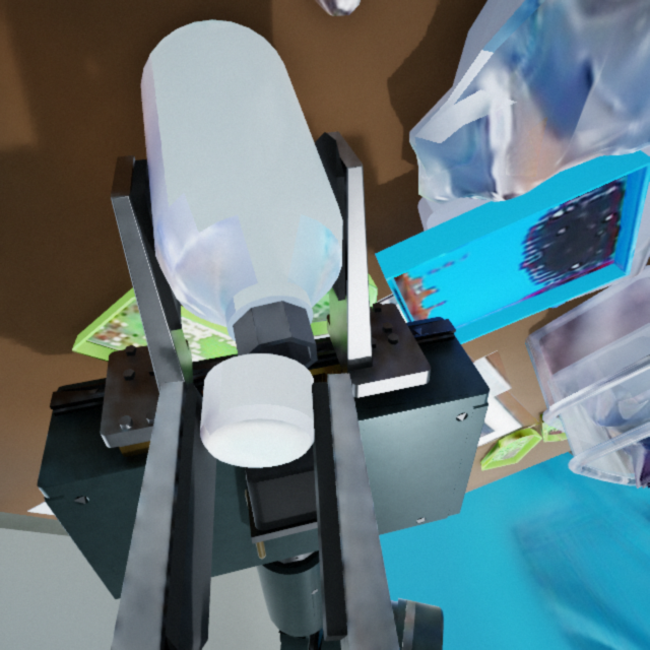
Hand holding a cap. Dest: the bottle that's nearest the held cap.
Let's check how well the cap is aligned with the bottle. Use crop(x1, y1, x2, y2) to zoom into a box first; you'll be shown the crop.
crop(130, 280, 370, 520)
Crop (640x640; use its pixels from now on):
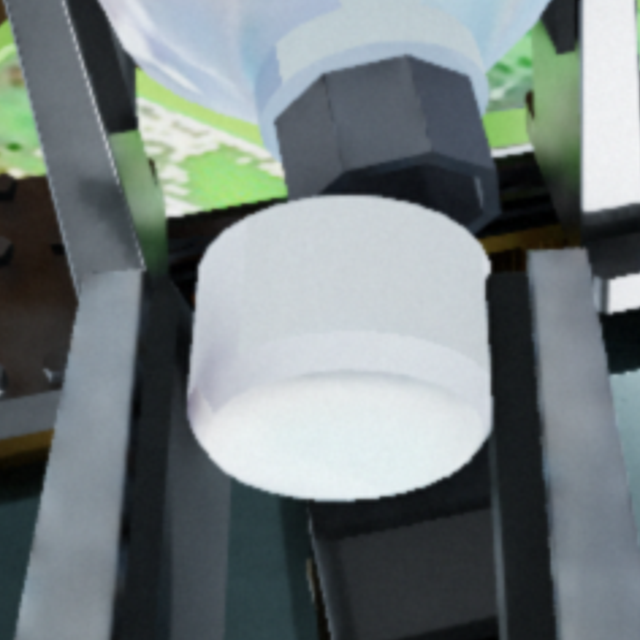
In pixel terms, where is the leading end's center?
x=346, y=283
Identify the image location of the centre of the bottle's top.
x=399, y=215
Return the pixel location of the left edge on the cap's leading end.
x=200, y=295
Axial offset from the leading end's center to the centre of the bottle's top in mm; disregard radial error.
5.1 mm
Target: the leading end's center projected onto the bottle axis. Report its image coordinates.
x=412, y=271
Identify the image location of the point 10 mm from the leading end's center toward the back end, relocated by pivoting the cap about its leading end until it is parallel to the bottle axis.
x=370, y=404
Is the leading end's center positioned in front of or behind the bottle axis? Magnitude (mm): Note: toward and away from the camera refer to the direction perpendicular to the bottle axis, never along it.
0.5 mm in front
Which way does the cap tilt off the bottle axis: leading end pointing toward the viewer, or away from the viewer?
Away
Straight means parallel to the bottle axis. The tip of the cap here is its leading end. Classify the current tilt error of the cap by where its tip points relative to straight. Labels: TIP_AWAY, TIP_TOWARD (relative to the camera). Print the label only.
TIP_AWAY
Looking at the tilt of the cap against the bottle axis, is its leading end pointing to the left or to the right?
Right
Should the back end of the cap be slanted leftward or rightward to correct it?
It should be slanted rightward.
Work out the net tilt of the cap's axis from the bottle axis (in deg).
11
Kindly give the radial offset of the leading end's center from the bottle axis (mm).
5.0
